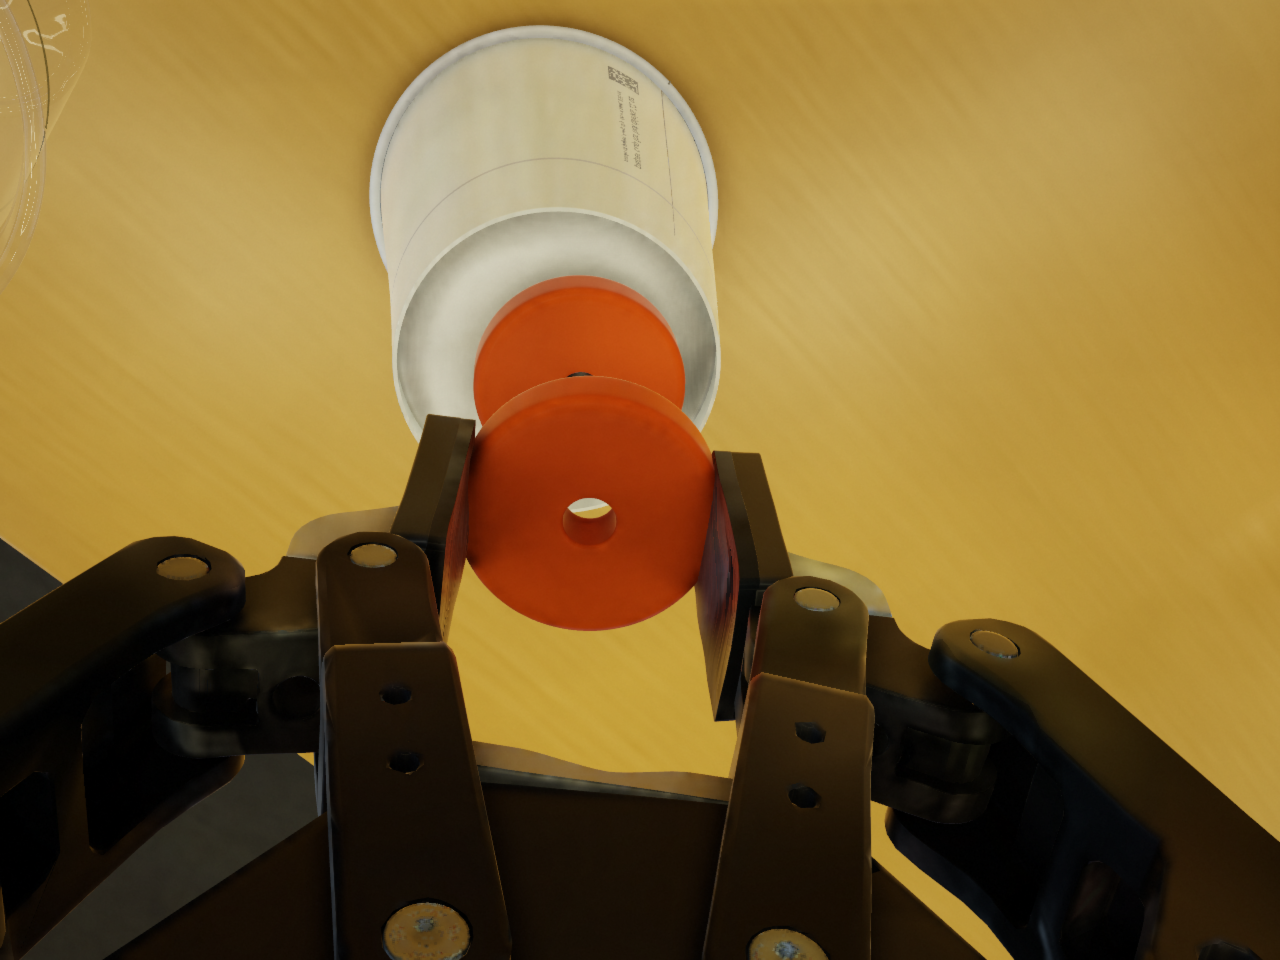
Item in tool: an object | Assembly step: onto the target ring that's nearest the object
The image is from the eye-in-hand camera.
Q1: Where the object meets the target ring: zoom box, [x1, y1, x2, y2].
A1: [270, 90, 880, 700]
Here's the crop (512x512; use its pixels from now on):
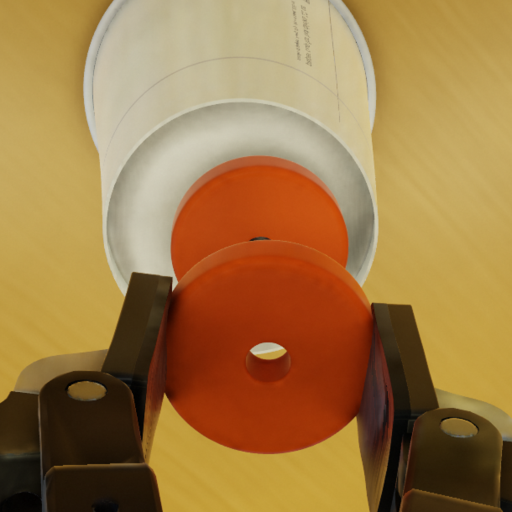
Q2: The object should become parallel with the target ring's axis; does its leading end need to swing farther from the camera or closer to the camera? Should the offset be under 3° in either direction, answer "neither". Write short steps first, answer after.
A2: If it were straight, the object would be seen about 28° from end-on
It's seen about 27° from end-on
Its back end leans 28 - 27 = 1° closer to the camera, so its leading end points farther from the camera
So: neither
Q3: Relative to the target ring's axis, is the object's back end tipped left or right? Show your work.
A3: Leading end at (268, 336)
10 mm back along its center line: (268, 363)
If it were straight, that would be at (271, 364)
The difference has a component of 3.5 px left
At about 6.02 px/mm, that's 3.5 / 6.02 = 0.6 mm
Its back end leans asin(0.6 / 10) = 3° that way, so its leading end points right
So: left
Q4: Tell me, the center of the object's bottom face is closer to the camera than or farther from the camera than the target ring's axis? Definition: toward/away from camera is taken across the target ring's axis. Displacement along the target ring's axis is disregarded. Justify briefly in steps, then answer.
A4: Leading end at (268, 336), target ring at (260, 254)
Gap along the axis ≈ 40.7 mm
Pushed straight on, it lands at (258, 245)
Its miss has a component of 8.7 px closer to the camera
Scale that way ≈ 4.42 px/mm
Offset = 8.7 / 4.42 = 2.0 mm
So: closer
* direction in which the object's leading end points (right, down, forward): [-0.03, -0.45, 0.89]
